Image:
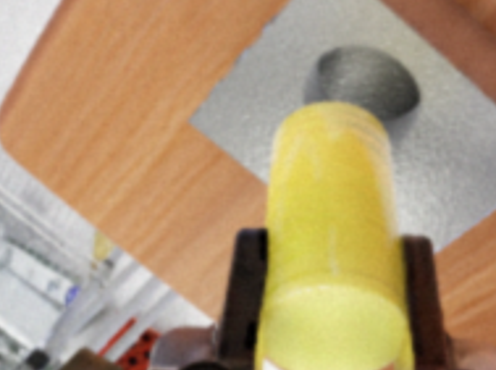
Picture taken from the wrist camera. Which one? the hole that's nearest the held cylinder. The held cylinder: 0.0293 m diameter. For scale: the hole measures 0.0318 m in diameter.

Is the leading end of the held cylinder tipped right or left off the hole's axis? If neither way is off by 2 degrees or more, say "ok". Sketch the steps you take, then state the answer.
Leading end at (331, 149)
50 mm back along its center line: (332, 299)
If it were straight, that would be at (270, 284)
The difference has a component of 63.6 px right
At about 5.02 px/mm, that's 63.6 / 5.02 = 12.7 mm
Its tail end leans asin(12.7 / 50) = 15° that way, so its leading end points left
Final answer: left
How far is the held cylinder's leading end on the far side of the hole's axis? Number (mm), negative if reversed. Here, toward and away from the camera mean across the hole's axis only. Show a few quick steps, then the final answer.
Leading end at (331, 149), hole at (361, 99)
Gap along the axis ≈ 16.8 mm
Pushed straight in, it lands at (346, 115)
Its miss has a component of 20.5 px away from the camera
Scale that way ≈ 3.16 px/mm
Offset = 20.5 / 3.16 = 6.5 mm
Final answer: 6.5
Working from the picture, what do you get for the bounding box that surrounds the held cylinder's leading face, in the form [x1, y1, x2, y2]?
[272, 100, 389, 193]
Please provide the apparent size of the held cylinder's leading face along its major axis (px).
117 px
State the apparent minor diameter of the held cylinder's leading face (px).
93 px
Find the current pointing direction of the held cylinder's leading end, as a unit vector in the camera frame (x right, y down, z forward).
[0.00, -0.62, 0.78]
